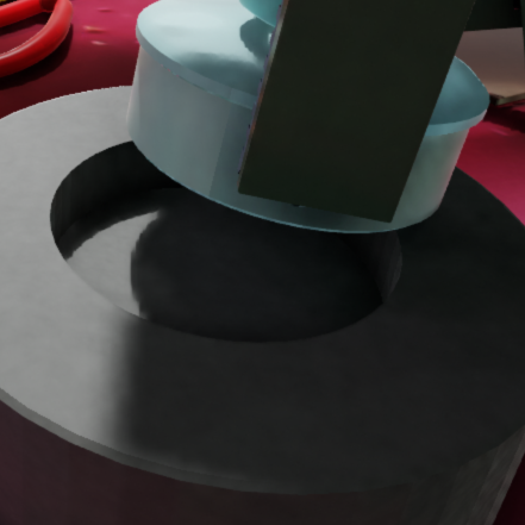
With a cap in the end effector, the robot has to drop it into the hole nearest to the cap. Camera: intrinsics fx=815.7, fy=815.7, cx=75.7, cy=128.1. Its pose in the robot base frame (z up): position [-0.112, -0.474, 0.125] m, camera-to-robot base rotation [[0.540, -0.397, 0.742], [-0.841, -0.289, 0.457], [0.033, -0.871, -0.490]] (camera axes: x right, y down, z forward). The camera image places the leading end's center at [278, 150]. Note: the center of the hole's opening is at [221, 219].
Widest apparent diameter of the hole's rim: 356 px
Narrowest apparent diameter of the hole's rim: 201 px
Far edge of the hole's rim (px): [238, 137]
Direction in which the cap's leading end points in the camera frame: [-0.15, 0.90, 0.42]
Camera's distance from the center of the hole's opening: 16.1 cm
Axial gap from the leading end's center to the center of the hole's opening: 6.9 mm
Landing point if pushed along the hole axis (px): [273, 178]
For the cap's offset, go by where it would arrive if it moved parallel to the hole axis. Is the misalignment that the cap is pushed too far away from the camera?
Yes
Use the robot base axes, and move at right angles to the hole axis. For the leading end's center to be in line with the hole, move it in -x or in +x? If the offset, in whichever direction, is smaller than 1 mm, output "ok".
-x
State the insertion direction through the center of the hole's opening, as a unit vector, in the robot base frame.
[0.00, 0.00, -1.00]
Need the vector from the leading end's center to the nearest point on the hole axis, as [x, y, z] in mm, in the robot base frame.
[-19.9, 3.0, 0.0]
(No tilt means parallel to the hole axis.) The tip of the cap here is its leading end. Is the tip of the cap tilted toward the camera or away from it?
toward
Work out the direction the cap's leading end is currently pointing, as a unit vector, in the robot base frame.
[-0.13, 0.06, -0.99]
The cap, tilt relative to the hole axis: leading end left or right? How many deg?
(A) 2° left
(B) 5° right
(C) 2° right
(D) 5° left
D
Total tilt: 8°
